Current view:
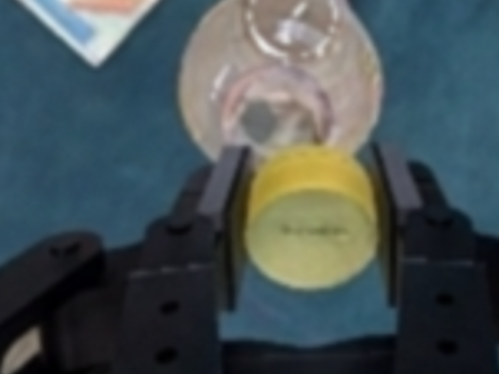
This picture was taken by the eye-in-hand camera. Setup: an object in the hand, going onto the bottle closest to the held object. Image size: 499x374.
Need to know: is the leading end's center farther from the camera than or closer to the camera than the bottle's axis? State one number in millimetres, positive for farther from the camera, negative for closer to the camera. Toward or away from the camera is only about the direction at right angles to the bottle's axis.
12.2
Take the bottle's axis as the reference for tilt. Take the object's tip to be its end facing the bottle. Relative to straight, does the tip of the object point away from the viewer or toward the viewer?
toward
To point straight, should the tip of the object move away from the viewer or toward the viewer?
away
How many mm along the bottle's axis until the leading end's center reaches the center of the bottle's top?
5.3 mm
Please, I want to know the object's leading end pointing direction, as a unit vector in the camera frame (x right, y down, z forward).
[-0.04, -0.43, 0.90]
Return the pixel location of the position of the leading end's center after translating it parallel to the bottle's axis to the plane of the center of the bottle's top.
[311, 185]
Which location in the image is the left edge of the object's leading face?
[251, 191]
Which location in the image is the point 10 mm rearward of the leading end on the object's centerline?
[311, 221]
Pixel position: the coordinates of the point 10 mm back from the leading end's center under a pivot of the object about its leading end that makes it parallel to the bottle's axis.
[311, 212]
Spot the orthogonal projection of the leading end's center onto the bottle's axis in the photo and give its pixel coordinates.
[271, 145]
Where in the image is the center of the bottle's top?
[273, 138]
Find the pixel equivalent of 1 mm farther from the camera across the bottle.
3.7
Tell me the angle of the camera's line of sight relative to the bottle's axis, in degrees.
20
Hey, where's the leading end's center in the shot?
[311, 194]
